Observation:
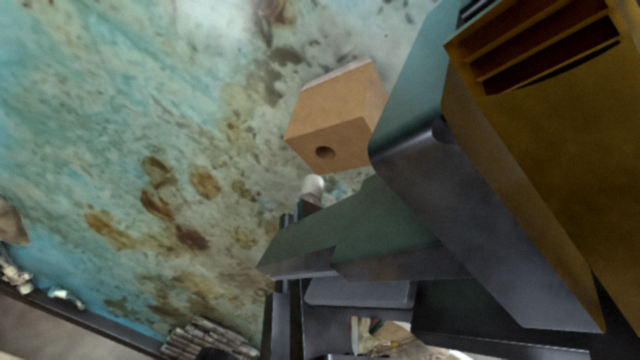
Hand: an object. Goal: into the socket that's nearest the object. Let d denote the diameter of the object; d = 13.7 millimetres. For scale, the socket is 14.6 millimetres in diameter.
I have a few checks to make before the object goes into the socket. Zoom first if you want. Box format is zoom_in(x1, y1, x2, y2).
zoom_in(260, 130, 370, 240)
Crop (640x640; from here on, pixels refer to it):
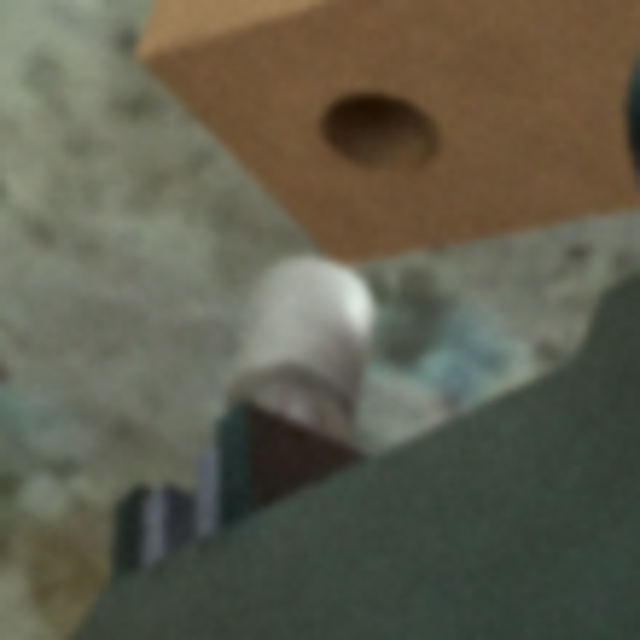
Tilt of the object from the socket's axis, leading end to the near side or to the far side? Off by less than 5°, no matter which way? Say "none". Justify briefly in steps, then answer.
If it were straight, the object would be seen about 59° from end-on
It's seen about 41° from end-on
Its back end leans 59 - 41 = 18° to the near side, so its leading end points to the far side
Answer: far side
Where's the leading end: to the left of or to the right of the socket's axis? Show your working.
Leading end at [313, 305], socket at [381, 134]
Gap along the axis ≈ 25.2 mm
Pushed straight in, it lands at [357, 129]
Its miss has a component of 24.5 px left
Scale that way ≈ 8.36 px/mm
Offset = 24.5 / 8.36 = 2.9 mm
Answer: left
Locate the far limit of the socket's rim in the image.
[372, 169]
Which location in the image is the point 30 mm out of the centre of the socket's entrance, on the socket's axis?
[331, 346]
